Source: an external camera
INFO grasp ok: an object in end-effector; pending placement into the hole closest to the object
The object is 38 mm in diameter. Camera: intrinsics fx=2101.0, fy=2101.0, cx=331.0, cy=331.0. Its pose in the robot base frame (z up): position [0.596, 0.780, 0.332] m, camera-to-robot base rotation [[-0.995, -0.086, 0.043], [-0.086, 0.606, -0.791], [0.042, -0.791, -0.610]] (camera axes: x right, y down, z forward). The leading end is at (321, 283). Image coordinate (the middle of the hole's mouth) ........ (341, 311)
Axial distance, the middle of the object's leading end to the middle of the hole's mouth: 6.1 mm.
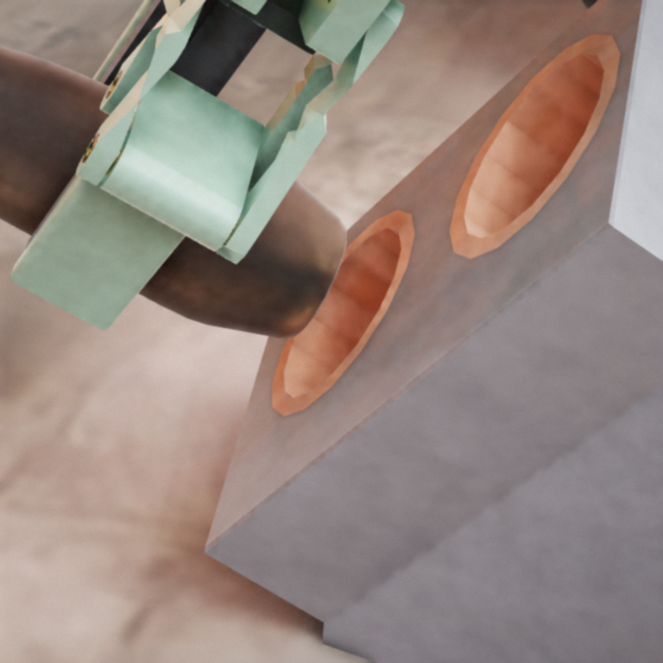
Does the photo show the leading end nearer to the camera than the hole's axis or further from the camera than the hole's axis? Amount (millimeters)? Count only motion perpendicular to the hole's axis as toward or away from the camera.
3.5 mm further

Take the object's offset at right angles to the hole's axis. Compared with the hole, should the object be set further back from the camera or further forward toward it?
Further forward

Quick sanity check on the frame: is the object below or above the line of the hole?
Above

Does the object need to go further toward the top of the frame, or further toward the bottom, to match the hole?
Further toward the bottom

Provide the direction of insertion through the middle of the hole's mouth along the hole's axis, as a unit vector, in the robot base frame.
[-0.83, 0.00, -0.56]

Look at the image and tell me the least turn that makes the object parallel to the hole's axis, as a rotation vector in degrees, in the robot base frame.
[-1, -9, 1]

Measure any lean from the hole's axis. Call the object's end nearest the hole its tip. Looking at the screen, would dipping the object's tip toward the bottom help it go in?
Yes

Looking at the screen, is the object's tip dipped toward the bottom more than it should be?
No
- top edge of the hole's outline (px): (394, 228)
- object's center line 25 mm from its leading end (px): (217, 232)
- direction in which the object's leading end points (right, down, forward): [0.88, 0.43, 0.20]
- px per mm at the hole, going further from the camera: 1.4
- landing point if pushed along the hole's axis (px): (344, 298)
